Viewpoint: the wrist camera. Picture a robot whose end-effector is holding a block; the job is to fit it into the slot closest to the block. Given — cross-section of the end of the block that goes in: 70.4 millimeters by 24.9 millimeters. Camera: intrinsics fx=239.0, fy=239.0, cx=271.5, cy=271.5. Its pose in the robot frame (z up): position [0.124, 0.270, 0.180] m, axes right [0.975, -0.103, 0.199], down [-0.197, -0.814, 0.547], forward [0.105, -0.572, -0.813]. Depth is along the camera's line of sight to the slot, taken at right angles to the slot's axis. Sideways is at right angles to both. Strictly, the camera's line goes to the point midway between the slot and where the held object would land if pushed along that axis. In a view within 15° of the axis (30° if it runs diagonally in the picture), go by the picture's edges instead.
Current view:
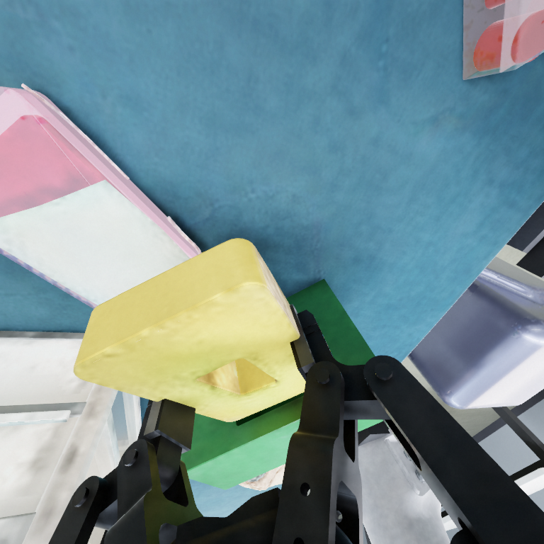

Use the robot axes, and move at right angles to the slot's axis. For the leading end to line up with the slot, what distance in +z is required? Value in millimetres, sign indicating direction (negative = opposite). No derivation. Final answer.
-2.9
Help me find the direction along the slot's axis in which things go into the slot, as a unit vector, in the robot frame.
[0.35, -0.94, 0.00]
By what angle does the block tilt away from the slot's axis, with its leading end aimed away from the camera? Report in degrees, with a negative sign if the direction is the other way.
10
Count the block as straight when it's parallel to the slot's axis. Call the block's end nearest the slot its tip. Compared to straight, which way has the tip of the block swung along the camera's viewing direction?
Away from the camera
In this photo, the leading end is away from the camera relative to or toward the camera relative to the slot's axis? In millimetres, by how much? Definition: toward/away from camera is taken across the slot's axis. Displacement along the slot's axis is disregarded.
Toward, 3.3 mm
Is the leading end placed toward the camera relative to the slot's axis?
Yes
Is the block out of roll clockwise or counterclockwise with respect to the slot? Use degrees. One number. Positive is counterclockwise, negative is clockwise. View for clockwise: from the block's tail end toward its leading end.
-1
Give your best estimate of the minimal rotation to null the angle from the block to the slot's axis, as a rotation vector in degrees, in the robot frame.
[-10, -4, 1]
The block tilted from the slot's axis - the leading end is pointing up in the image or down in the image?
Up
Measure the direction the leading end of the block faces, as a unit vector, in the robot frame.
[0.32, -0.93, -0.19]
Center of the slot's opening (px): (278, 386)
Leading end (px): (275, 383)
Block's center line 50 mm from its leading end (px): (240, 358)
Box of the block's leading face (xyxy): [232, 347, 325, 421]
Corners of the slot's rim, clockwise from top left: (233, 390), (318, 349), (332, 382), (236, 426)
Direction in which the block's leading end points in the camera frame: [0.37, 0.59, 0.72]
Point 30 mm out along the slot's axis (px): (258, 366)
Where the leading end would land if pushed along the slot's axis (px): (281, 389)
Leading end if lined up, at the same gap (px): (272, 380)
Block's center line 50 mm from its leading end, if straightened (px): (236, 344)
